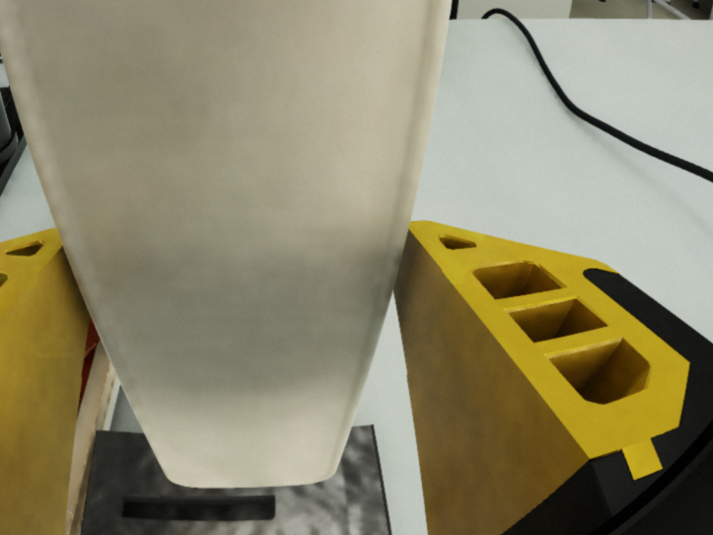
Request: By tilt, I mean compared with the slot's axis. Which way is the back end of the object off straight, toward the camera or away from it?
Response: Toward the camera, by 3°.
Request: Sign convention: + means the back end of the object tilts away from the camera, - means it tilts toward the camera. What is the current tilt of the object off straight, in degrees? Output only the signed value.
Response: -3
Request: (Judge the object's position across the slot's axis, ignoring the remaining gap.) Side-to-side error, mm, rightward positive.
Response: 21 mm
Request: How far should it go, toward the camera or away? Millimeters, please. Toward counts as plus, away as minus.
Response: +2 mm
